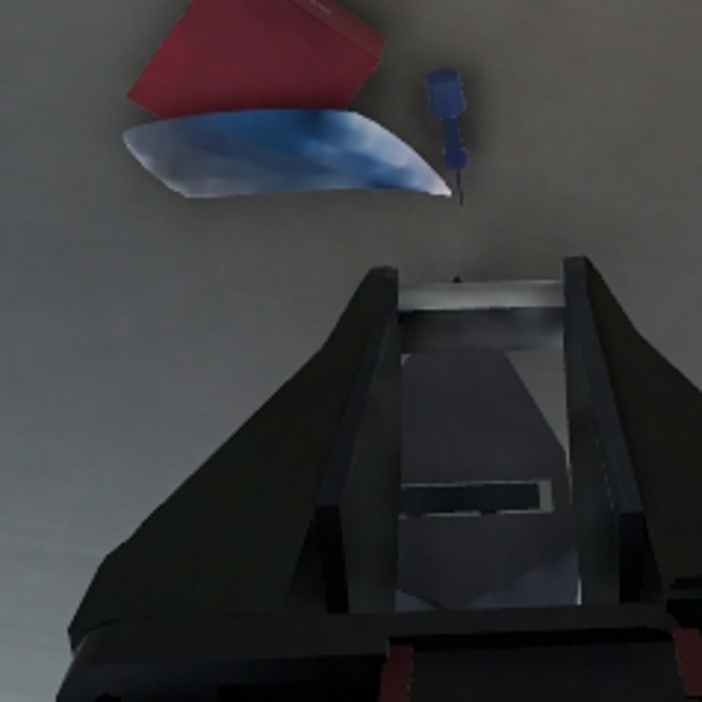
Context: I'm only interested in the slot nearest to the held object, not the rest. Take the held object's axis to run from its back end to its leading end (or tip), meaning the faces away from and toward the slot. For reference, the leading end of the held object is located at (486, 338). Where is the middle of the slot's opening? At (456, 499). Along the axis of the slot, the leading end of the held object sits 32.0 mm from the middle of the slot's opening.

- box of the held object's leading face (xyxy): [401, 323, 571, 354]
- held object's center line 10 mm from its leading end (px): (485, 299)
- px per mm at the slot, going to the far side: 4.0
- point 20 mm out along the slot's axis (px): (454, 411)
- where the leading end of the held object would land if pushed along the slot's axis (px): (487, 479)
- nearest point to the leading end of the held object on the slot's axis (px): (453, 355)
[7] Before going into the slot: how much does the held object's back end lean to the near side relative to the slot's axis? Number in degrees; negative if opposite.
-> 14
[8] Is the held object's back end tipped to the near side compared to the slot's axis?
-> yes
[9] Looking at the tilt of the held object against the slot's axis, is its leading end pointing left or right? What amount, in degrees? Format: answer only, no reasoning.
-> 1° right
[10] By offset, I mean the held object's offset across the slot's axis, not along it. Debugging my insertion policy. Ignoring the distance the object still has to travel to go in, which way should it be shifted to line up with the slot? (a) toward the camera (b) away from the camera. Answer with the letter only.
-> a
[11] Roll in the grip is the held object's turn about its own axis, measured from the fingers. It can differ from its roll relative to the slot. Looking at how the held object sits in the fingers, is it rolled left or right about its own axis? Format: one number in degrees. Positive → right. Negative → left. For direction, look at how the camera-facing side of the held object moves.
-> 0
